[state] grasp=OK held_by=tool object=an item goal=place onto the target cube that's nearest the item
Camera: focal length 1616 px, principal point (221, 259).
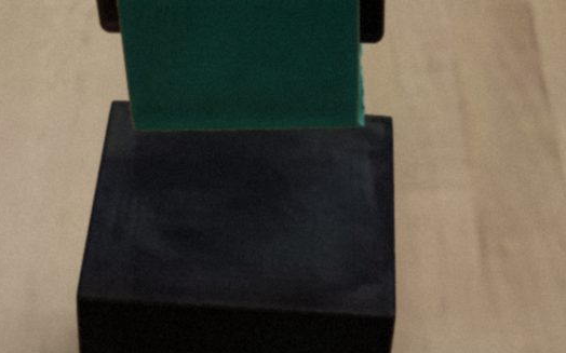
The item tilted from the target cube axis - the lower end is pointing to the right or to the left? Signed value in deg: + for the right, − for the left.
5
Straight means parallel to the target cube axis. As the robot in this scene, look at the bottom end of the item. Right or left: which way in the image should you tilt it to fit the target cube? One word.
left
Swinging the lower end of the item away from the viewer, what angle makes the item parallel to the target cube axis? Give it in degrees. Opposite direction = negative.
0
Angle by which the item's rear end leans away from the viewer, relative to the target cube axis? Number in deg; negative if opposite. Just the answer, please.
0
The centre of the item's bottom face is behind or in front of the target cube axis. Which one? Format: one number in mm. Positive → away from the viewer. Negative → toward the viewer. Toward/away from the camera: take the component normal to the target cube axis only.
0.6
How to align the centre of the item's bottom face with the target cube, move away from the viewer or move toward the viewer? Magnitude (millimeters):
toward, 0.6 mm
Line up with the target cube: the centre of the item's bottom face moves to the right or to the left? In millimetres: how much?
left, 0.5 mm
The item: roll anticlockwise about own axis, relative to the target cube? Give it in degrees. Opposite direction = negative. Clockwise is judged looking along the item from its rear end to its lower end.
1
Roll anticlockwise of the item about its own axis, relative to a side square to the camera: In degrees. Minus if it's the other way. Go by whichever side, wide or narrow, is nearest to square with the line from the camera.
-3
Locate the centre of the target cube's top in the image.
(244, 200)
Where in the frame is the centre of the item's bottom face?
(252, 62)
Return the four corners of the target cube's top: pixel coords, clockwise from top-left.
(110, 97), (393, 114), (397, 318), (73, 297)
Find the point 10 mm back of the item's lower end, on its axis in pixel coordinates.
(250, 21)
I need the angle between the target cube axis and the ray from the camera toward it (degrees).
48°
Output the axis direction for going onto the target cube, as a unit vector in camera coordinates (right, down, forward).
[-0.02, 0.72, 0.69]
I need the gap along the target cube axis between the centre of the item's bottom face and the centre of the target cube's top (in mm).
37.1 mm
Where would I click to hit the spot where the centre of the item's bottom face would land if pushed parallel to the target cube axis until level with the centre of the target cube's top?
(246, 198)
